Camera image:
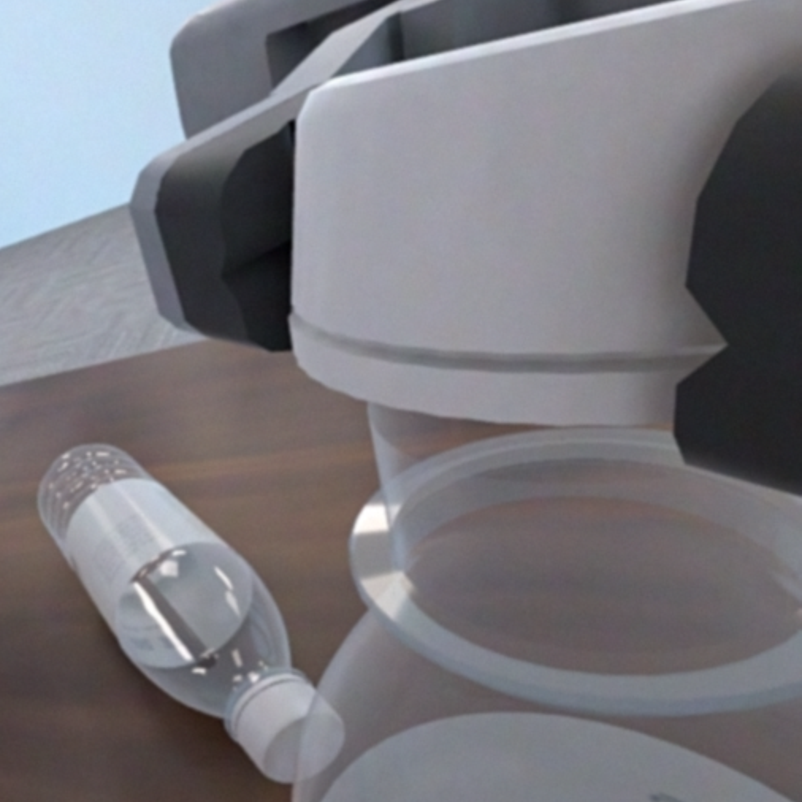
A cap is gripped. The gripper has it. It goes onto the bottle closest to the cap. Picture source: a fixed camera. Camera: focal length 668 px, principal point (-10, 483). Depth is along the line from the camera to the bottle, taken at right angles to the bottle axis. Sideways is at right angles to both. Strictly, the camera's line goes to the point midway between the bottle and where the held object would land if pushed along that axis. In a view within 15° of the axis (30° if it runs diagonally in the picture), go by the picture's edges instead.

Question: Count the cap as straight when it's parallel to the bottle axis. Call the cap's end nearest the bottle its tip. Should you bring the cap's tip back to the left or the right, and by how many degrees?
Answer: The right, 8°
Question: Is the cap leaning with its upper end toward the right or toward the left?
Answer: Its upper end is leaning toward the right.
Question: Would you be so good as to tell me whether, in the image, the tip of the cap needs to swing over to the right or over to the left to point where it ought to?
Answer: It needs to swing 8° over to the right.
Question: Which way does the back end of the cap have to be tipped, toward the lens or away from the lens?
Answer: Toward the lens
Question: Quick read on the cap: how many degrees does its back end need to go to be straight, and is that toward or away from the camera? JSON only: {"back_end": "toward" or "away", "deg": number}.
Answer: {"back_end": "toward", "deg": 9}
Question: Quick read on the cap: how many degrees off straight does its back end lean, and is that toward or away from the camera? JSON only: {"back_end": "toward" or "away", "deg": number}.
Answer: {"back_end": "away", "deg": 9}
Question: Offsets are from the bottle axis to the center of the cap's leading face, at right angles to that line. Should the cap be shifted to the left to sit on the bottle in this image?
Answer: No
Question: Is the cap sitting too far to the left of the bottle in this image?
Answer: Yes
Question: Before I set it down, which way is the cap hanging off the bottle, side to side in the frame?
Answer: Left
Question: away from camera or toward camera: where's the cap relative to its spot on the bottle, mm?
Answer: toward camera, 2 mm
